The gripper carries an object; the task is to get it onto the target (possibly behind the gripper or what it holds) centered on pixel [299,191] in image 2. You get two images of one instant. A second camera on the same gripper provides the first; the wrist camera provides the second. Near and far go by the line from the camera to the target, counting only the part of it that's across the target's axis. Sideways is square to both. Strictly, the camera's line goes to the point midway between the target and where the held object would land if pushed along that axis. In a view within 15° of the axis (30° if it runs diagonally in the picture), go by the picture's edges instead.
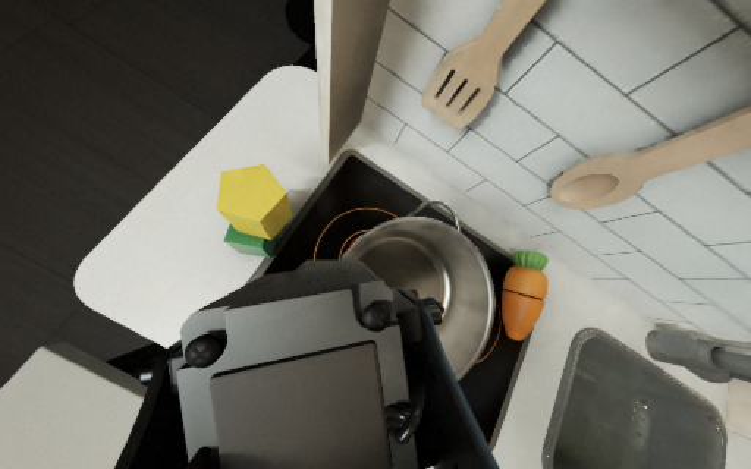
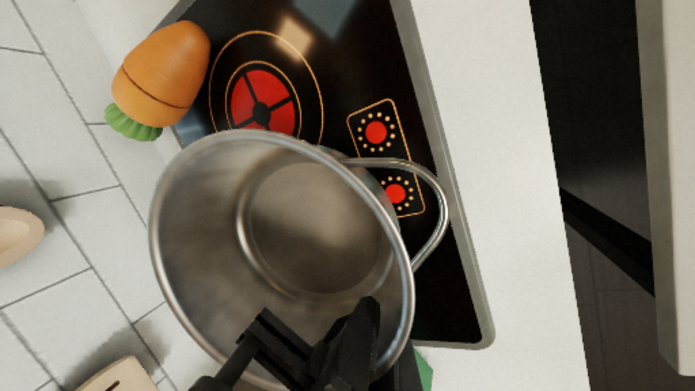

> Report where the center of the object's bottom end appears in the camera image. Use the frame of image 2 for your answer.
[311, 232]
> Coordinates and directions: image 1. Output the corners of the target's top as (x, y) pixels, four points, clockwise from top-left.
[350, 152], [543, 281], [487, 450], [237, 308]
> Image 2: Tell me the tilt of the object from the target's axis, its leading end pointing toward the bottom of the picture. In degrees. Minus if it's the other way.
+0.9
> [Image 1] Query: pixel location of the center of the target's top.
[415, 292]
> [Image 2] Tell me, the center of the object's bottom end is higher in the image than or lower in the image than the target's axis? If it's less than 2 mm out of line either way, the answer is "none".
Lower
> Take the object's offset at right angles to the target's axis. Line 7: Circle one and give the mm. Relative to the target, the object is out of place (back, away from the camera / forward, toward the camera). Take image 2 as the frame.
Forward, toward the camera, 2.6 mm
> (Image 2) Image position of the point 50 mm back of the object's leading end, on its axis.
[264, 279]
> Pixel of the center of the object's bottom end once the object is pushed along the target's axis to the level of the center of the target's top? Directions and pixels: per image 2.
[324, 219]
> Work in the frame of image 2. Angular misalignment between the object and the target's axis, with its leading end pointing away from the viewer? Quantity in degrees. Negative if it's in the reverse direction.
+8.6
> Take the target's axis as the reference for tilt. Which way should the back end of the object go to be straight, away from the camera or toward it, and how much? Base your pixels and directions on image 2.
Away from the camera, 8.6 degrees.
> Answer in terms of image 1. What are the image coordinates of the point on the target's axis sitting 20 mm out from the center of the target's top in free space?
[423, 294]
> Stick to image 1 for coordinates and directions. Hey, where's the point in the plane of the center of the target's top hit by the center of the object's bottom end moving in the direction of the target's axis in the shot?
[389, 290]
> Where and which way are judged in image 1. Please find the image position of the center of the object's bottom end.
[394, 290]
